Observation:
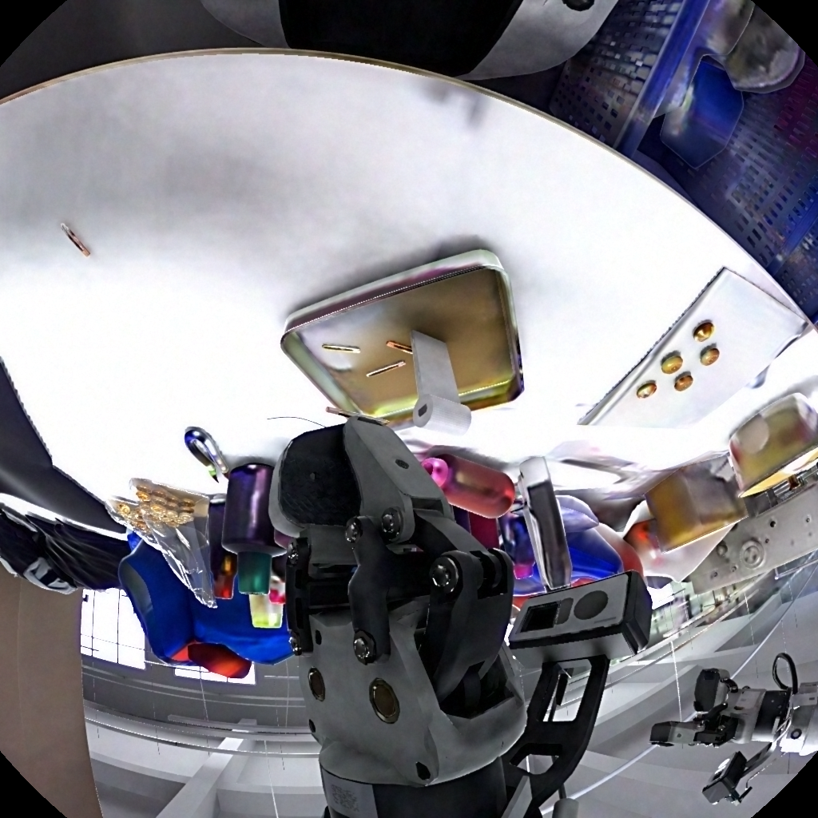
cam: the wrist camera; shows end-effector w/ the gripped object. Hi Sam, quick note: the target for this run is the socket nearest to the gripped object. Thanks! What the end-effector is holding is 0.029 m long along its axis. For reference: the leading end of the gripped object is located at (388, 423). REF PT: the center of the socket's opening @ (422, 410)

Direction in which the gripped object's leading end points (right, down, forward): [0.77, 0.21, 0.61]
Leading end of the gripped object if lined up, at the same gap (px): (387, 400)
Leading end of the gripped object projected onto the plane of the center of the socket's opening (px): (424, 432)
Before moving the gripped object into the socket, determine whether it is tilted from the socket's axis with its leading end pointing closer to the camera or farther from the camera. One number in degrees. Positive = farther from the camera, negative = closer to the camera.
7
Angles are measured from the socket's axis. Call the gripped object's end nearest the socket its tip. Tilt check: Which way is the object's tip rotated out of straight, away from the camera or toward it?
The tip is rotated 7° away from the camera.
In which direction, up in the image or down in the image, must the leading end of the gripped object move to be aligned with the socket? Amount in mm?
Up, 9.2 mm
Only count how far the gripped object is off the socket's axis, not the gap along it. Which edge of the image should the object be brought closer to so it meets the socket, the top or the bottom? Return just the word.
top
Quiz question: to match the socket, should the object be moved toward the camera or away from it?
Away from it
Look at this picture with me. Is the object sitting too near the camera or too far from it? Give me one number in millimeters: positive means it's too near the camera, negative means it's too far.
+6.2 mm
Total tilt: 7°
